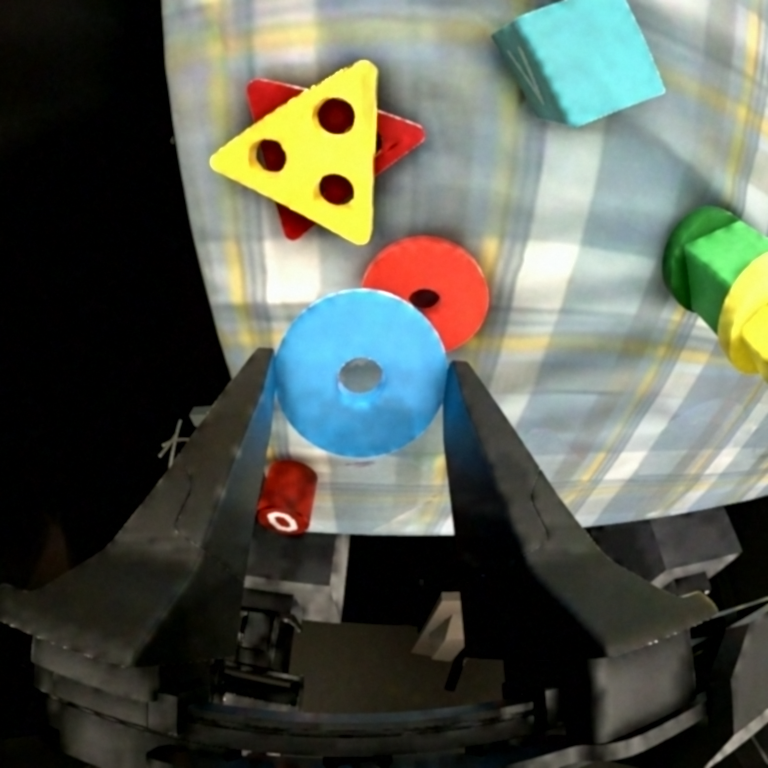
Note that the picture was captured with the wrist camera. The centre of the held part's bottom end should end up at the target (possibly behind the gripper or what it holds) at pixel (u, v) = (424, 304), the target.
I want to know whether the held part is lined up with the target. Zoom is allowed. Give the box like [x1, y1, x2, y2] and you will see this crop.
[150, 160, 580, 590]
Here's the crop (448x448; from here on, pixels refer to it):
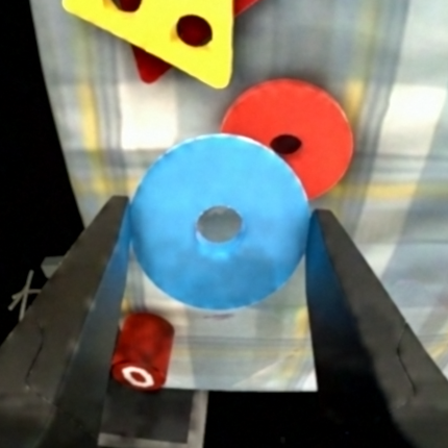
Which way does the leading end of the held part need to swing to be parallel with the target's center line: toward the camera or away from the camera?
Toward
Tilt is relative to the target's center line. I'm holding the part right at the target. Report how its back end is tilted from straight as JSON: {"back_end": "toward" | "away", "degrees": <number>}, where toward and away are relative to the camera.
{"back_end": "toward", "degrees": 22.6}
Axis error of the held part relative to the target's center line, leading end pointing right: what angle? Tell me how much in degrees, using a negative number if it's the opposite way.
-7.3
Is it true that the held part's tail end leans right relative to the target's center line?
Yes
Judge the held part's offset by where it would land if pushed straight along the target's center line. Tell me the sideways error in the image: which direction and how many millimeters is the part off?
Left, 18.3 mm
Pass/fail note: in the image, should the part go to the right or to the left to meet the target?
To the right
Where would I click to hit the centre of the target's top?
(285, 150)
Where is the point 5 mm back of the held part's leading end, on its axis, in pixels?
(219, 226)
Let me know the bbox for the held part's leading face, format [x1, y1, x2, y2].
[133, 134, 303, 297]
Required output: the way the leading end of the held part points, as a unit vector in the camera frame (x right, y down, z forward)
[-0.09, -0.32, 0.94]
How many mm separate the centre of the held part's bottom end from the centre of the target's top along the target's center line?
37.2 mm
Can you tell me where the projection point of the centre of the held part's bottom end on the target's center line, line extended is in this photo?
(291, 222)
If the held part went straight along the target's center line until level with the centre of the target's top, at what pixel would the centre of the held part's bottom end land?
(229, 148)
